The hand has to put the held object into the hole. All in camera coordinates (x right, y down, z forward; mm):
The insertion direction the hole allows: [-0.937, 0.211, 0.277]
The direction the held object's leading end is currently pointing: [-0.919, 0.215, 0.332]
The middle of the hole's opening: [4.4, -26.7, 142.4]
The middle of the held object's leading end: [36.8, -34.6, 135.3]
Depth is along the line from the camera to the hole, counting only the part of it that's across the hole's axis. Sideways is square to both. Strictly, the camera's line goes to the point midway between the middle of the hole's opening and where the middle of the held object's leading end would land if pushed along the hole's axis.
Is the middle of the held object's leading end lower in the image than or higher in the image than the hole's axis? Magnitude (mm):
0.2 mm higher
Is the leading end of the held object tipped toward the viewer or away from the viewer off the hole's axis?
Away
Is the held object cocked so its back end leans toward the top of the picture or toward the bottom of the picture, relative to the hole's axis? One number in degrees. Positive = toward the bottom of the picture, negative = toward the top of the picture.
-1
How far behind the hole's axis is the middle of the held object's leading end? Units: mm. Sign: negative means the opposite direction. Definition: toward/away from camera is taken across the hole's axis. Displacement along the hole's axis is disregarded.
2.5
